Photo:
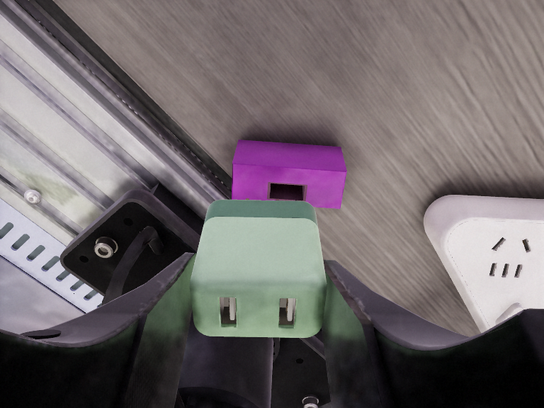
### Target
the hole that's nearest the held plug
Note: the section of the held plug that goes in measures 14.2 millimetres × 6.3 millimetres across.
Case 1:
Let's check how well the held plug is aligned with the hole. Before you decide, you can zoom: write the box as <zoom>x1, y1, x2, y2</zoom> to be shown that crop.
<zoom>190, 150, 370, 330</zoom>
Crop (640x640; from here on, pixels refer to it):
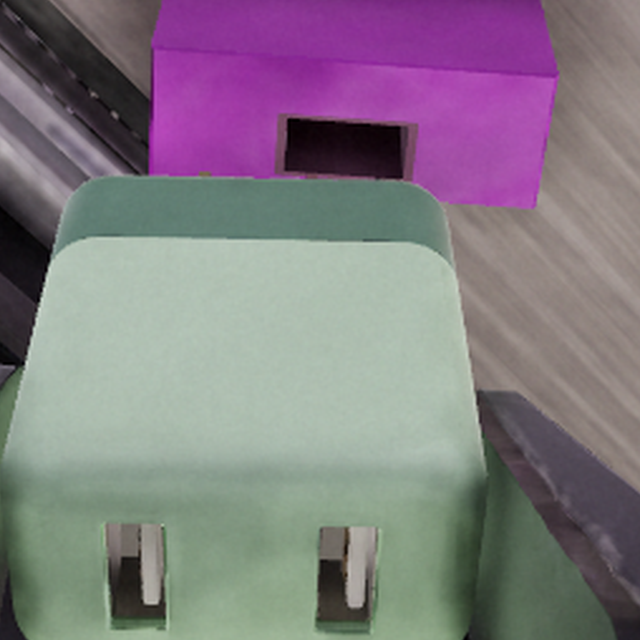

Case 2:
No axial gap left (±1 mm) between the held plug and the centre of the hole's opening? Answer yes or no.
No

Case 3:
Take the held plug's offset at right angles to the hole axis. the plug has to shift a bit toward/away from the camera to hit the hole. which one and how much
away, 5.3 mm

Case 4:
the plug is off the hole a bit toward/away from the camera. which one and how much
toward, 5.3 mm

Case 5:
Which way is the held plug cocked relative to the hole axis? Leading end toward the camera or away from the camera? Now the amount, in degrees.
Toward, 1 deg

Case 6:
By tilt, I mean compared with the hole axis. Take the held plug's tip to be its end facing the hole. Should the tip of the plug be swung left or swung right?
It should be swung right.

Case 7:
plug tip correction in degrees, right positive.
2

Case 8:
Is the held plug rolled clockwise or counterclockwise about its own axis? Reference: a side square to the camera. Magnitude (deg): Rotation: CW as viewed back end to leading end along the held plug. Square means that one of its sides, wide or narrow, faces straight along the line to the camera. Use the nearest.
Counterclockwise, 1 deg

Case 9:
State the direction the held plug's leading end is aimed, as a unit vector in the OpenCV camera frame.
[0.00, -0.54, 0.84]

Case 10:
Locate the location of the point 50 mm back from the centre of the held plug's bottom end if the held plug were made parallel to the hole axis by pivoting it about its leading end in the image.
(226, 481)

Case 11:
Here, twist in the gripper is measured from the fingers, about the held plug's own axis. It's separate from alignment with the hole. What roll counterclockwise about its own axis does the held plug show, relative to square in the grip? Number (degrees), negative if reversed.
0

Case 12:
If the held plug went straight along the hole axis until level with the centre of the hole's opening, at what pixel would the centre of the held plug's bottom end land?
(266, 109)

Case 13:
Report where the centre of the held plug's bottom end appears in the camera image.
(258, 190)

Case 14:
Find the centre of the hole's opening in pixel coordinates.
(345, 149)

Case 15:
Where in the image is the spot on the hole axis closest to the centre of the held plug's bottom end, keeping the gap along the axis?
(344, 232)

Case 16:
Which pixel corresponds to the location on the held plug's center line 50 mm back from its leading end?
(246, 486)

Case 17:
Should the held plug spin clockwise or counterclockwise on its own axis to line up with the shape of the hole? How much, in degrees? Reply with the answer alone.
Clockwise, 2 deg

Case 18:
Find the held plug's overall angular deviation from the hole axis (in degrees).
2 deg
